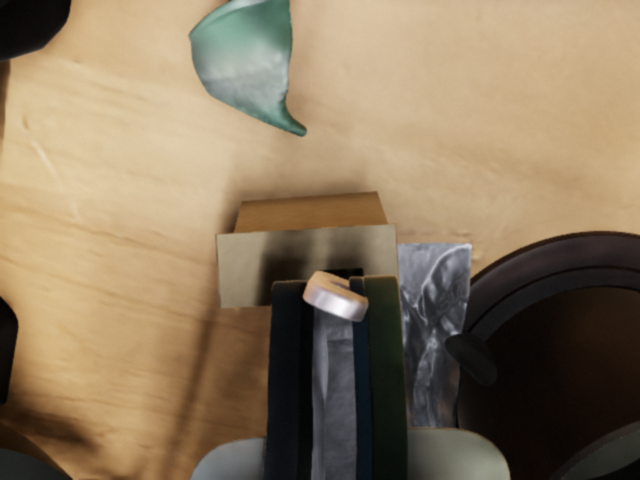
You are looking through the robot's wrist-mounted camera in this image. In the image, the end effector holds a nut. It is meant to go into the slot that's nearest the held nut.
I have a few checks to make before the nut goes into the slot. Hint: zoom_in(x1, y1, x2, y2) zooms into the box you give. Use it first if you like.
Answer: zoom_in(300, 230, 400, 330)
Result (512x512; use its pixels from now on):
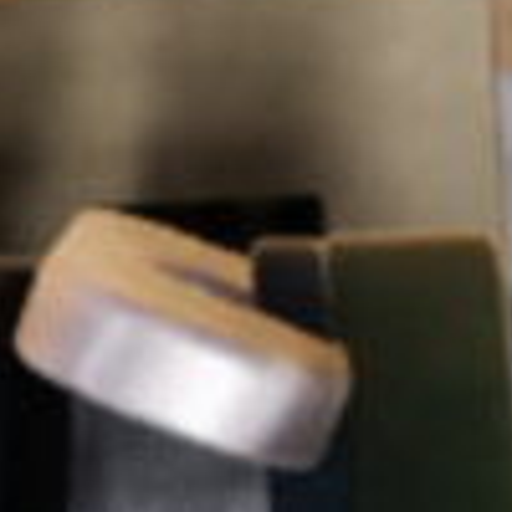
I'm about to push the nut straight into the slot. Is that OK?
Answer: No. Turn the nut 24.7 degrees anticlockwise, as seen from its back end. Then guide it straight in.
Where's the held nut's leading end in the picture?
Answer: (199, 287)
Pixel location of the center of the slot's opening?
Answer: (199, 253)
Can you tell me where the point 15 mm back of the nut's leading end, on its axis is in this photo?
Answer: (187, 339)
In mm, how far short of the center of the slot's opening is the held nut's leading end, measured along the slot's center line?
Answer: Unclear from nearly end-on: about 18 to 33 mm. A side view would help.
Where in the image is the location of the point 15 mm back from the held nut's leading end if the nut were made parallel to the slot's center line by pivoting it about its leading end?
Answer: (196, 330)
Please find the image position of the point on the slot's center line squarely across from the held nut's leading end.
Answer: (195, 298)
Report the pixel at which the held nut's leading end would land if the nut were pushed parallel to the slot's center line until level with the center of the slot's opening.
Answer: (203, 244)
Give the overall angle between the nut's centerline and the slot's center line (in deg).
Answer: 1.6 degrees
